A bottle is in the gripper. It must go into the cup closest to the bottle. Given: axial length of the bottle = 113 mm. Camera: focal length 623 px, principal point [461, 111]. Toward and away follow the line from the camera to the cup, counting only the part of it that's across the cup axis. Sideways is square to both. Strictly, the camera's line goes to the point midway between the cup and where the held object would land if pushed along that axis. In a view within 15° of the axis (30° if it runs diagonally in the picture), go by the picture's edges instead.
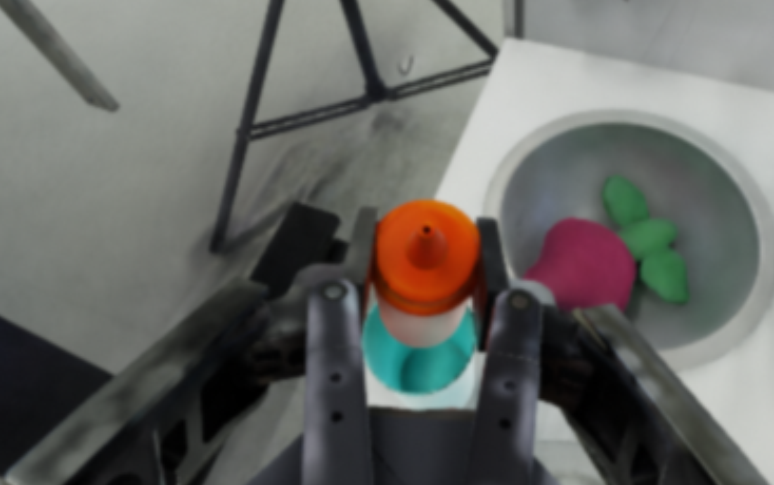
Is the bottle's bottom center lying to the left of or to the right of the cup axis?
Right
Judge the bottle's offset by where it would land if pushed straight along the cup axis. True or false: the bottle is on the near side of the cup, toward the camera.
False
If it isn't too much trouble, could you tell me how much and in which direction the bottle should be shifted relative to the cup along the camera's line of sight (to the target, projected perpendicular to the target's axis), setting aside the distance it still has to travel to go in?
9 mm toward the camera
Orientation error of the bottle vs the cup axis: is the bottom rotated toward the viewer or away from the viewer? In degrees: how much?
Away, 13.5°
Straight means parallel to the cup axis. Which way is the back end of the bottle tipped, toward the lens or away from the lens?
Toward the lens
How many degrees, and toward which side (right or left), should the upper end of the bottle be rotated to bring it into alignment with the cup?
3.7° to the left
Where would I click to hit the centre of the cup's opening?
[419, 334]
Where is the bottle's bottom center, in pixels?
[421, 303]
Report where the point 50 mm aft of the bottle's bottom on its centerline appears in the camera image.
[424, 278]
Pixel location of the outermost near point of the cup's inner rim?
[438, 388]
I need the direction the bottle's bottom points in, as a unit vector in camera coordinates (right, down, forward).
[-0.07, 0.45, 0.89]
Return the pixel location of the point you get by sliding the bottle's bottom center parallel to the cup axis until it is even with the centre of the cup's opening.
[423, 309]
